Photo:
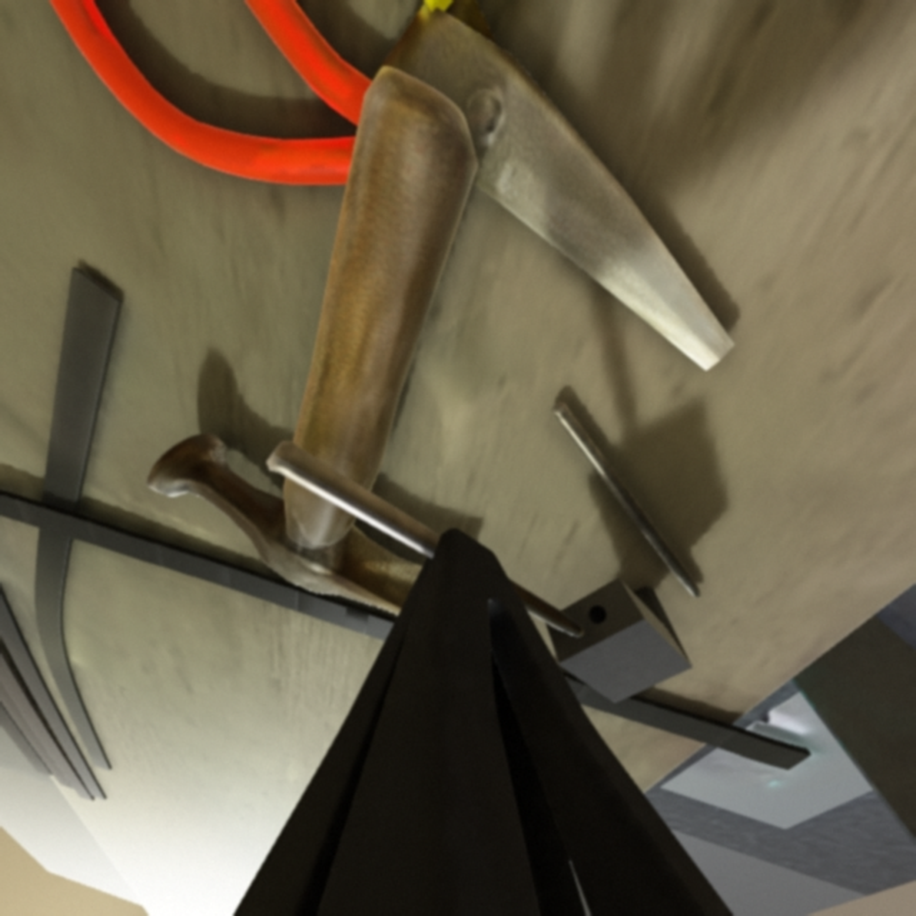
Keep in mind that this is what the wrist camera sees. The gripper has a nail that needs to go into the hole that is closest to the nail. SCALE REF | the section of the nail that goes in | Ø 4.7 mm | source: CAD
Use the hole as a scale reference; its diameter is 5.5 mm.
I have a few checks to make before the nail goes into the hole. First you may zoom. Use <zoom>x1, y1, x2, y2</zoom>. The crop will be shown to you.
<zoom>510, 550, 660, 700</zoom>
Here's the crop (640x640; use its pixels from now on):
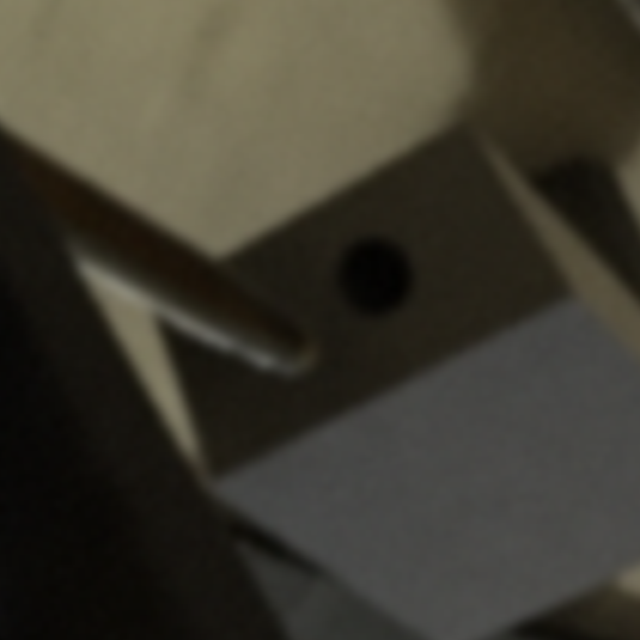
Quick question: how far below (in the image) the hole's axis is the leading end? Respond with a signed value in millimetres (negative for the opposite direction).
+7.4
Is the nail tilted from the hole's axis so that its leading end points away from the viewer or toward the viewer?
away
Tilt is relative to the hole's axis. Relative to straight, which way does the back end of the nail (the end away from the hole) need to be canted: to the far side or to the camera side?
Far side
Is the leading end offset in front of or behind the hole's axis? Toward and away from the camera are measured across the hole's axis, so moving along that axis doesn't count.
behind
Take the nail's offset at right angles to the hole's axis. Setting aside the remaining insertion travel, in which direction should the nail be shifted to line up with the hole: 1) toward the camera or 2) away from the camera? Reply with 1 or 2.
1
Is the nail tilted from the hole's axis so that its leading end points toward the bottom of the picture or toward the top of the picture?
up
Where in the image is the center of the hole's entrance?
[374, 276]
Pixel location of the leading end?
[292, 346]
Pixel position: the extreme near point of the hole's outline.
[405, 301]
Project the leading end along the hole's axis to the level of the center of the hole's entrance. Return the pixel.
[299, 352]
